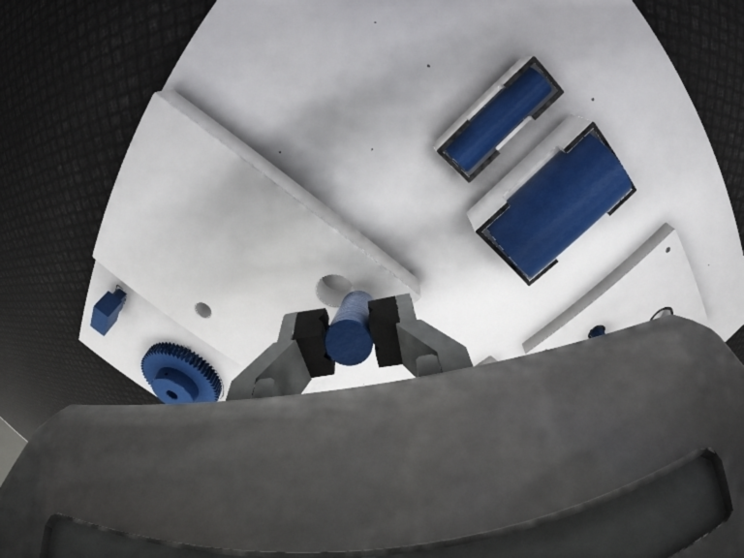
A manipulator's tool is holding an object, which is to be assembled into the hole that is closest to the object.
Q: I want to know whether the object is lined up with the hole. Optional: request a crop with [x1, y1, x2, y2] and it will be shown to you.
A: [250, 210, 490, 450]
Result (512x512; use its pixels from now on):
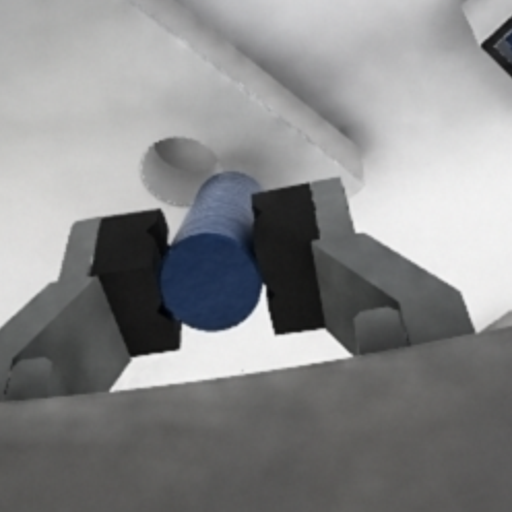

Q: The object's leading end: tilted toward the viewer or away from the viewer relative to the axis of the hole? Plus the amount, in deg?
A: 23 deg away

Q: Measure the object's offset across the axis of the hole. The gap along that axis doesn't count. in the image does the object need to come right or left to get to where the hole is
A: left

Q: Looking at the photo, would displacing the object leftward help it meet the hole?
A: Yes

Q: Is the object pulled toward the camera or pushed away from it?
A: pushed

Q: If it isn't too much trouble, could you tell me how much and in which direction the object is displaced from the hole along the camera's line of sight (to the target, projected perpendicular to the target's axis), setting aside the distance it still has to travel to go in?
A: 1.1 mm away from the camera

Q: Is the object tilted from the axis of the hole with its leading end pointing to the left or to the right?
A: right

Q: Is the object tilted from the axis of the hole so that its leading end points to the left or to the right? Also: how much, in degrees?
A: 3 deg right
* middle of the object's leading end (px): x=231, y=207
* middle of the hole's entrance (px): x=180, y=173
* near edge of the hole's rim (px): x=186, y=139
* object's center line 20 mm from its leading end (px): x=224, y=232
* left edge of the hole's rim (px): x=140, y=165
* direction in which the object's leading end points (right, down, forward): [0.03, -0.15, 0.99]
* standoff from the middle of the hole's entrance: 6.9 mm
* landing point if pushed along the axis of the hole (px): x=234, y=188
